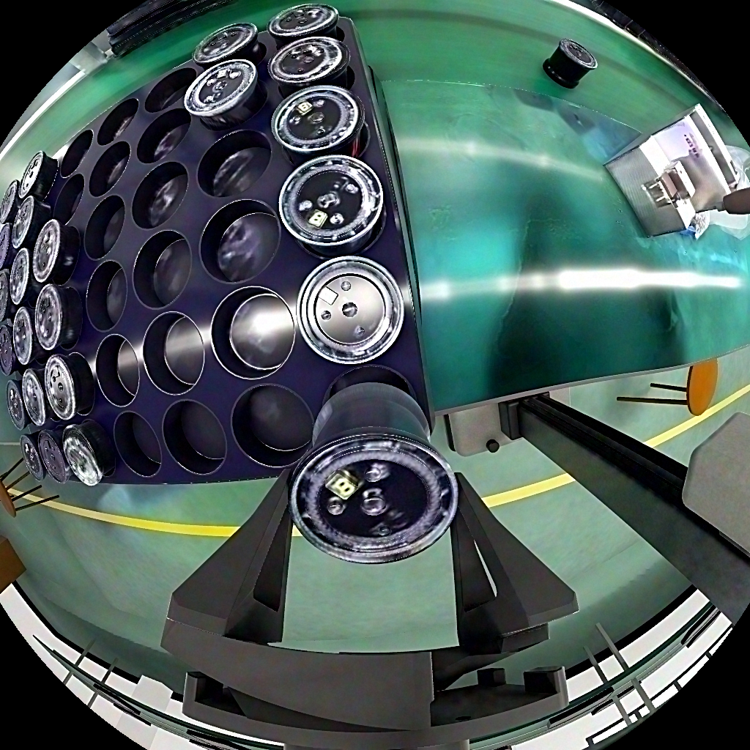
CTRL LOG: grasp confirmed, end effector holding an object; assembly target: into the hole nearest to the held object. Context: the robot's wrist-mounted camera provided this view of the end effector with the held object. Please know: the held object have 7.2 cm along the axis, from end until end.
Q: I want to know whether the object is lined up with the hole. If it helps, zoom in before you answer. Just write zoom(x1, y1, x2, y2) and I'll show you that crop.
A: zoom(250, 290, 510, 550)
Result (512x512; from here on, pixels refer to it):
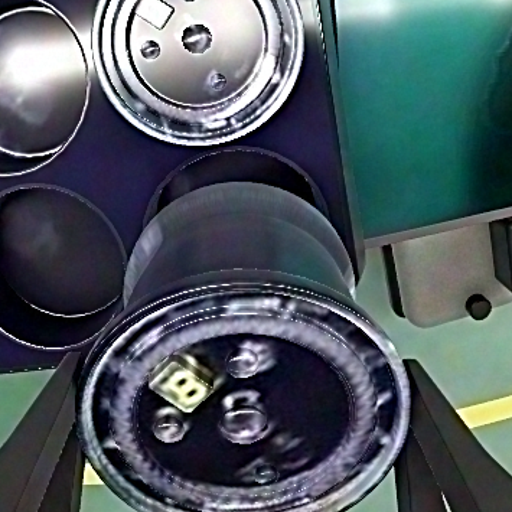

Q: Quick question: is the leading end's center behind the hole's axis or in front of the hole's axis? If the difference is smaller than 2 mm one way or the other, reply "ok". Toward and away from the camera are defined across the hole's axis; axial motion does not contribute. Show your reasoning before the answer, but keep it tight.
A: Leading end at (239, 287), hole at (236, 238)
Gap along the axis ≈ 54.6 mm
Pushed straight in, it lands at (237, 237)
Its miss has a component of 1.0 px toward the viewer
Scale that way ≈ 2.36 px/mm
Offset = 1.0 / 2.36 = 0.4 mm
Answer: ok

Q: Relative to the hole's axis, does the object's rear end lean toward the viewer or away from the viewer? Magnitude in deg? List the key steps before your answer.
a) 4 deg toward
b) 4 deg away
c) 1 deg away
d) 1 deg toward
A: Leading end at (239, 287)
50 mm back along its center line: (242, 376)
If it were straight, that would be at (242, 364)
The difference has a component of 11.8 px away from the viewer
At about 3.56 px/mm, that's 11.8 / 3.56 = 3.3 mm
Its rear end leans asin(3.3 / 50) = 4° that way, so its leading end points toward the viewer
Answer: b

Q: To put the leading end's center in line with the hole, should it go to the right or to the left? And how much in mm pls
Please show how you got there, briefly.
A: Leading end at (239, 287), hole at (236, 238)
Gap along the axis ≈ 54.6 mm
Pushed straight in, it lands at (237, 237)
Its miss has a component of 1.0 px to the right
Scale that way ≈ 2.47 px/mm
Offset = 1.0 / 2.47 = 0.4 mm
Answer: 0.4 mm left
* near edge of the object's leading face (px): (236, 180)
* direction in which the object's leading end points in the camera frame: [-0.03, -0.24, 0.97]
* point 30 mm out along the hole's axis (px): (237, 263)
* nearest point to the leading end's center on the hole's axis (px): (238, 288)
